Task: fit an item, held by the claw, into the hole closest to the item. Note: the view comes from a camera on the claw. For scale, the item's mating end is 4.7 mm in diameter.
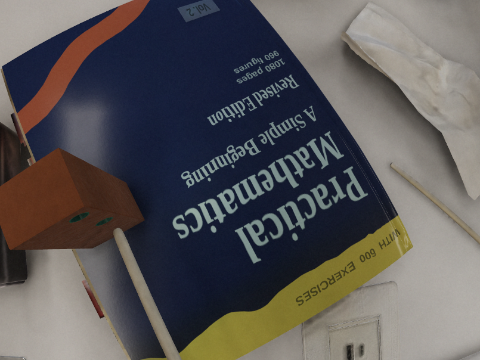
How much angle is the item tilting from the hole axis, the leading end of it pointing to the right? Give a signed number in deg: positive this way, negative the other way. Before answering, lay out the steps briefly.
Leading end at (116, 230)
50 mm back along its center line: (163, 335)
If it were straight, that would be at (169, 333)
The difference has a component of 6.7 px to the left
At about 2.47 px/mm, that's 6.7 / 2.47 = 2.7 mm
Its rear end leans asin(2.7 / 50) = 3° that way, so its leading end points to the right
Final answer: 3

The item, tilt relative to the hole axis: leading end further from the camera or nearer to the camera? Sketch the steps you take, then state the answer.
If it were straight, the item would be seen about 80° from end-on
It's seen about 62° from end-on
Its rear end leans 80 - 62 = 18° nearer to the camera, so its leading end points further from the camera
Final answer: Further

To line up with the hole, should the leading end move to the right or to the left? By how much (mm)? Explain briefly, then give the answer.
Leading end at (116, 230), hole at (104, 221)
Gap along the axis ≈ 5.9 mm
Pushed straight in, it lands at (111, 218)
Its miss has a component of 7.7 px to the right
Scale that way ≈ 2.27 px/mm
Offset = 7.7 / 2.27 = 3.4 mm
Final answer: 3.4 mm left
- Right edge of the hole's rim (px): (111, 218)
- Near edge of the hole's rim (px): (103, 219)
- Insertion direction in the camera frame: [-0.46, -0.87, 0.20]
